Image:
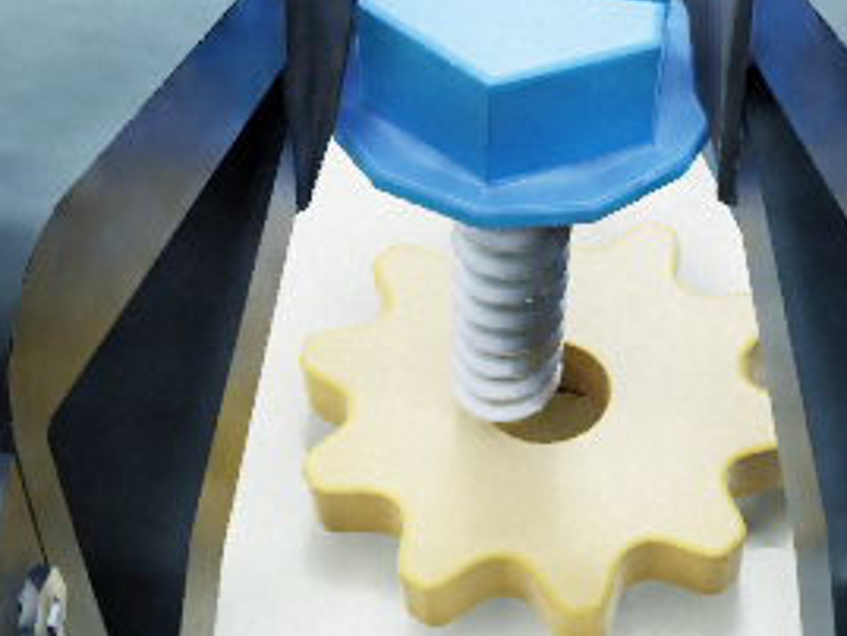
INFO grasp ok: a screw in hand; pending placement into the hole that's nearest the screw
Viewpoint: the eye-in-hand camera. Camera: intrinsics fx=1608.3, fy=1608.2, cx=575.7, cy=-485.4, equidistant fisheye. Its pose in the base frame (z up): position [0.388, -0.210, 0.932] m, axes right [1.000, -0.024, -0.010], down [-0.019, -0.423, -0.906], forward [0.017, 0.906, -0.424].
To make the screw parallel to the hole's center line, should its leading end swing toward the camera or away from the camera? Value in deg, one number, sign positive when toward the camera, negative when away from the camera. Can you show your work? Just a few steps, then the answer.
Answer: Leading end at (505, 384)
50 mm back along its center line: (517, 46)
If it were straight, that would be at (482, 54)
The difference has a component of 7.4 px away from the camera
At about 8.12 px/mm, that's 7.4 / 8.12 = 0.9 mm
Its top leans asin(0.9 / 50) = 1° that way, so its leading end points toward the camera
Answer: -1
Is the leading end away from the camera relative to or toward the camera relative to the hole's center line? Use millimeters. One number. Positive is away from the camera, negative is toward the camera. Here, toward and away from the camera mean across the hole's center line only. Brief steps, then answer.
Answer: Leading end at (505, 384), hole at (545, 390)
Gap along the axis ≈ 0.9 mm
Pushed straight in, it lands at (505, 388)
Its miss has a component of 3.7 px away from the camera
Scale that way ≈ 7.57 px/mm
Offset = 3.7 / 7.57 = 0.5 mm
Answer: 0.5
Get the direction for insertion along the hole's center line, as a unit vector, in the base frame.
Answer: [0.00, 0.00, -1.00]
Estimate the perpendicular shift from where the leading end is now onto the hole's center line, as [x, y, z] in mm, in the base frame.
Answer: [4.1, -0.3, 0.0]
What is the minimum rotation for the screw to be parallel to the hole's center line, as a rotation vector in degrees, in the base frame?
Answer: [1, -3, 0]
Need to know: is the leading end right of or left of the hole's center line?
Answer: Left
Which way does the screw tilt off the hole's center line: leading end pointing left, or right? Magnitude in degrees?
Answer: Left, 3°
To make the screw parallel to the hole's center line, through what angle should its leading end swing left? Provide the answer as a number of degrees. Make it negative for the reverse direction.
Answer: -3
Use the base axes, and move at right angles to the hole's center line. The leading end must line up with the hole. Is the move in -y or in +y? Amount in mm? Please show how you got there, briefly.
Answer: Move right ≈ 4.1 mm, along [1.00, 0.04, 0.00]
Move away from the camera ≈ -0.5 mm, along [-0.04, 1.00, 0.00]
y: 4.1 × 0.04 + -0.5 × 1.0 = -0.3 mm
Answer: -y, 0.3 mm
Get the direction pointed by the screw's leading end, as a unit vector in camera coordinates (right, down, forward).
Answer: [-0.05, 0.91, 0.40]
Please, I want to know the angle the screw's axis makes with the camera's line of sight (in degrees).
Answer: 35°
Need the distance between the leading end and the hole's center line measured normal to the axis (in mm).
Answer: 4.1 mm
